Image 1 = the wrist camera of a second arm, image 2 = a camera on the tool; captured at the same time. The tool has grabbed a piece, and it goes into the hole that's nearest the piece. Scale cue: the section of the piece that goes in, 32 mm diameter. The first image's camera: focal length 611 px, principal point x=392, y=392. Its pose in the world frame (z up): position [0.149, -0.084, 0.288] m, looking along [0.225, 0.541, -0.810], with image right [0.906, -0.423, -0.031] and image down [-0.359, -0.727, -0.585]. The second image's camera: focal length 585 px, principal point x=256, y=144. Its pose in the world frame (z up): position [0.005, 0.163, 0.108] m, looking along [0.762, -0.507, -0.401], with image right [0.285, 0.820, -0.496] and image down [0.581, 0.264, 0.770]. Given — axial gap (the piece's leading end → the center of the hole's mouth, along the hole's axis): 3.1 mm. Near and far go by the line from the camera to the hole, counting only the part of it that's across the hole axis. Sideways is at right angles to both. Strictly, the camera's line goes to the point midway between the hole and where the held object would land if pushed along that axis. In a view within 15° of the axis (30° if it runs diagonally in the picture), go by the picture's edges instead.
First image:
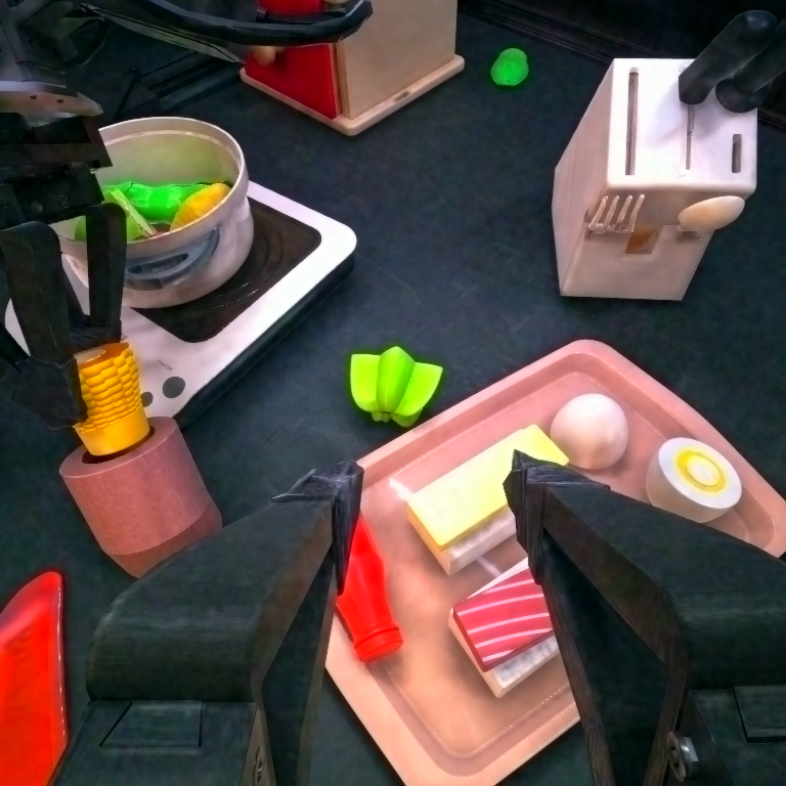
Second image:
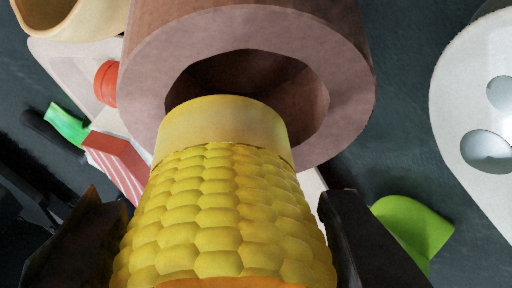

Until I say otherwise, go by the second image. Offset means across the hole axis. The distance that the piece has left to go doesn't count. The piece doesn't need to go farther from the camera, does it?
No, it doesn't.
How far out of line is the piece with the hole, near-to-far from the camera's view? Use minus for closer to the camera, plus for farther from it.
+4.1 mm
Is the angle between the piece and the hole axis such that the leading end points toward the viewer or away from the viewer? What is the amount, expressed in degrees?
Toward, 1.3°
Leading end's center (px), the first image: x=120, y=440
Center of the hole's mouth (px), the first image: x=119, y=444
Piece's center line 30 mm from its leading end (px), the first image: x=91, y=379
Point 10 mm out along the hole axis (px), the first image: x=109, y=424
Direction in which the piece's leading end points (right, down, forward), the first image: [0.24, 0.90, 0.38]
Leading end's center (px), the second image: x=222, y=135
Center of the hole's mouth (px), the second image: x=247, y=109
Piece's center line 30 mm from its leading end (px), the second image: x=224, y=272
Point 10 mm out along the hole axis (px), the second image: x=248, y=149
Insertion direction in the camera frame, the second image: [-0.04, -0.79, 0.61]
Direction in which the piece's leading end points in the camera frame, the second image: [-0.04, -0.80, 0.60]
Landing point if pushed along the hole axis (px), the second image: x=222, y=123
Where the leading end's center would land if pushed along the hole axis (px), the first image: x=123, y=446
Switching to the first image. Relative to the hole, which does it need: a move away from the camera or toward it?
away
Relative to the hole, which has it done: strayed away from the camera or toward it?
toward
